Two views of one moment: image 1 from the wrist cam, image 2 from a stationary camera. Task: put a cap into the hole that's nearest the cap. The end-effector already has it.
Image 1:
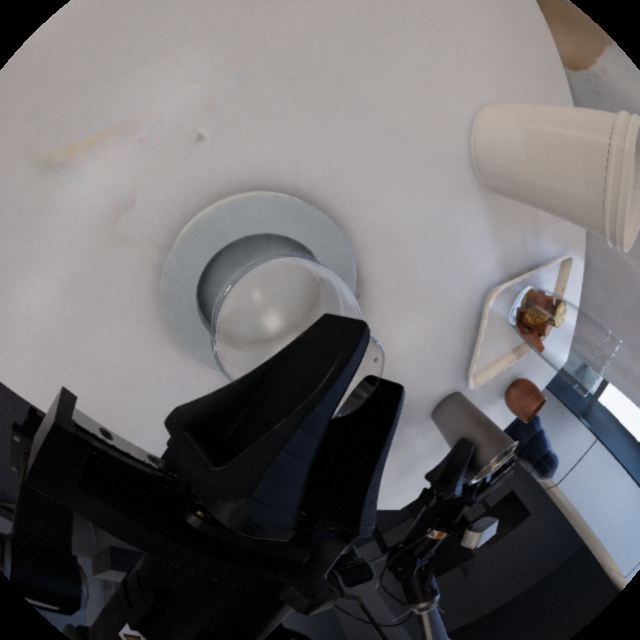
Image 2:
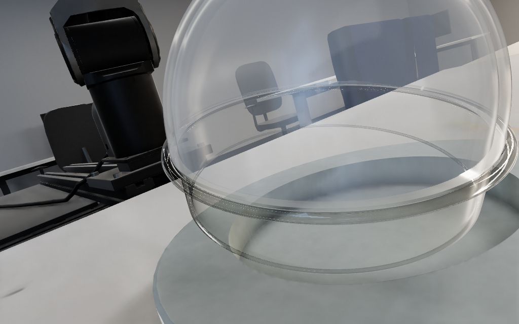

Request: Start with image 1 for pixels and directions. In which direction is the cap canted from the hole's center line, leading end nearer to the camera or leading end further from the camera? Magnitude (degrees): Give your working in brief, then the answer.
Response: Leading end at [274, 320]
20 mm back along its center line: [289, 332]
If it were straight, that would be at [281, 338]
The difference has a component of 2.6 px nearer to the camera
At about 1.42 px/mm, that's 2.6 / 1.42 = 1.8 mm
Its tail end leans asin(1.8 / 20) = 5° that way, so its leading end points further from the camera
Final answer: Further, 5°
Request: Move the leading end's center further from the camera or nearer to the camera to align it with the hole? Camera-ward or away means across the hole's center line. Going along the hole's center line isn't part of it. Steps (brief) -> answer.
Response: Image 1: leading end at [274, 320], hole at [263, 298]
Image 2: leading end at [321, 173], hole at [357, 199]
Let g be the gap along the axis, d the offset away from image 1's camera, and s the offset to the right in image 1
s ≈ 1.9 mm
In image 1 it looks 15.0 mm out along the axis: 0.48 g + 0.88 d - 0.01 s = 15.0
In image 2 it looks 9.5 mm out along the axis: 0.93 g - 0.17 d - 0.34 s = 9.5
Solving: g = 12.8 mm, d = 10.1 mm
Final answer: Nearer
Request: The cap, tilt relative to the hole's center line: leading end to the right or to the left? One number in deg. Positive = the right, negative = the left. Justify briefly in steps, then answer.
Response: Leading end at [274, 320]
20 mm back along its center line: [289, 332]
If it were straight, that would be at [281, 338]
The difference has a component of 9.7 px to the right
At about 1.77 px/mm, that's 9.7 / 1.77 = 5.5 mm
Its tail end leans asin(5.5 / 20) = 16° that way, so its leading end points to the left
Final answer: -16
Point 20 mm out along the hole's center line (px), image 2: [343, 140]
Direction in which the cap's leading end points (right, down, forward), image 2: [0.11, 0.89, 0.44]
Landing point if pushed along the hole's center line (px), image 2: [331, 212]
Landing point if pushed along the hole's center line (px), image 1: [270, 310]
